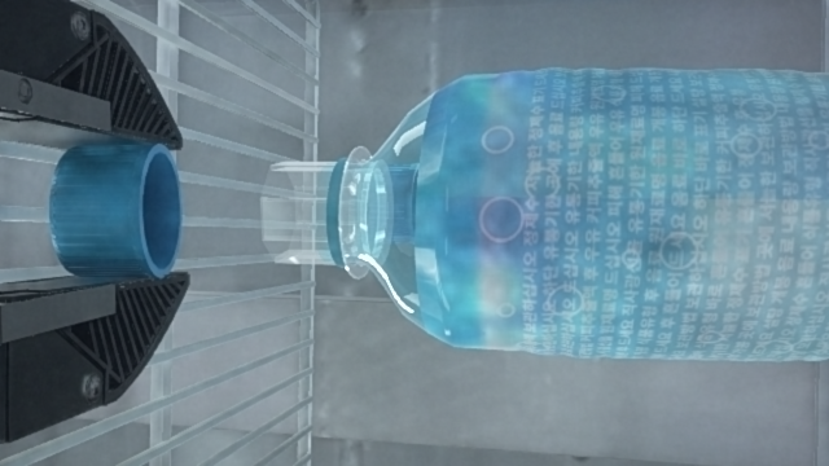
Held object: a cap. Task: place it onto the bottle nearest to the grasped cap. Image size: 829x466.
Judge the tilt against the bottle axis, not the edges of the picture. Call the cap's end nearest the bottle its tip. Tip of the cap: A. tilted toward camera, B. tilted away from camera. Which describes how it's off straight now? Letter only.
B
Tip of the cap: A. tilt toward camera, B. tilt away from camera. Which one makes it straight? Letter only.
A
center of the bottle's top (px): (279, 211)
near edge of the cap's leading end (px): (140, 210)
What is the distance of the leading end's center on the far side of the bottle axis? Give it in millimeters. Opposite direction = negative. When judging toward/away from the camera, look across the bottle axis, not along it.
-16.0
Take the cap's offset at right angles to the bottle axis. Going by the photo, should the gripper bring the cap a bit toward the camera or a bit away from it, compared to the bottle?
A bit away from the camera, 16.0 mm.
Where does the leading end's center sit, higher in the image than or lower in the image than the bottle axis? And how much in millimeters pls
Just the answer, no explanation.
0.3 mm lower
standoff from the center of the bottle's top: 22.7 mm
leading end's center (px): (163, 211)
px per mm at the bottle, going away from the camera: 1.5
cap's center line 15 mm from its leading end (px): (98, 211)
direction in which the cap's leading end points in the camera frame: [1.00, -0.01, 0.03]
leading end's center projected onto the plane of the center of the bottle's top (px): (253, 212)
